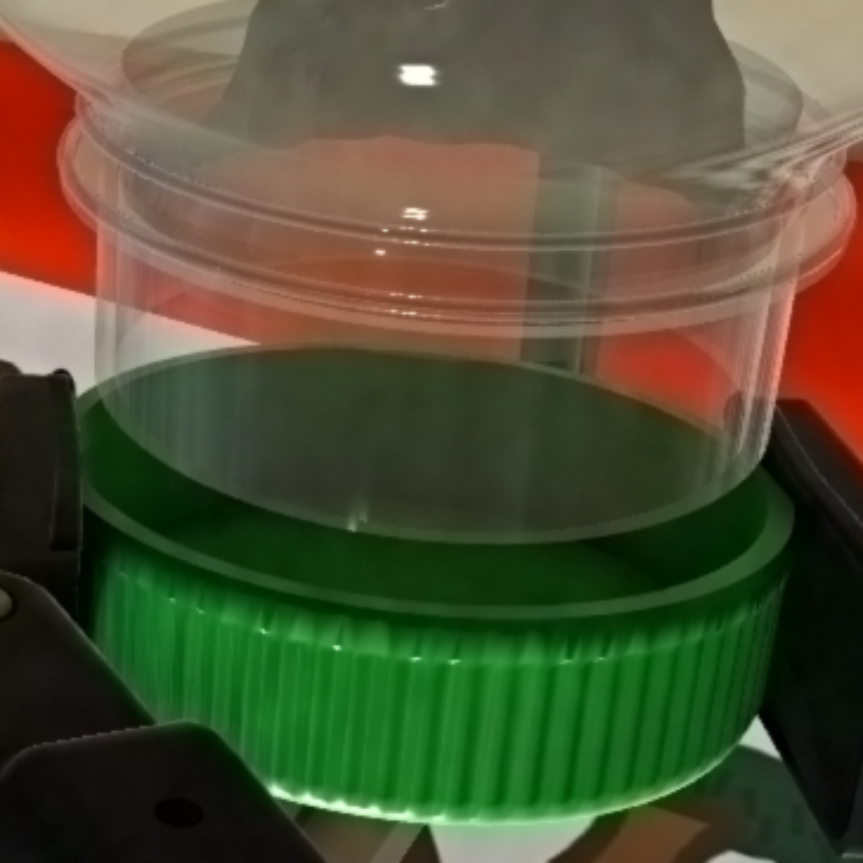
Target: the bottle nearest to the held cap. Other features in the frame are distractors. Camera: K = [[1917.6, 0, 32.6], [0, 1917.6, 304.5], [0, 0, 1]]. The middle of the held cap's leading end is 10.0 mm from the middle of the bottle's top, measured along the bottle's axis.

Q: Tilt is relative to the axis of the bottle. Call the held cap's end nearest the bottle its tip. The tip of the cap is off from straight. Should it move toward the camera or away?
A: toward
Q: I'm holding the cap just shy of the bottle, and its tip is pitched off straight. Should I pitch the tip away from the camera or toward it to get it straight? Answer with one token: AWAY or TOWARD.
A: TOWARD
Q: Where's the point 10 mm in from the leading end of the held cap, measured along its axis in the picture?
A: (400, 567)
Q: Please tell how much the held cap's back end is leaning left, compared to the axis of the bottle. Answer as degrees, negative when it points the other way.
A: 0
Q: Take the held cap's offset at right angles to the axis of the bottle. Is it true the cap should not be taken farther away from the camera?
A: Yes
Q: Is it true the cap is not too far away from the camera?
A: No
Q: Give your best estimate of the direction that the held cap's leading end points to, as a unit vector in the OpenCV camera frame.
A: [0.03, -0.95, -0.30]
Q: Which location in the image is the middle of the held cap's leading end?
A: (410, 455)
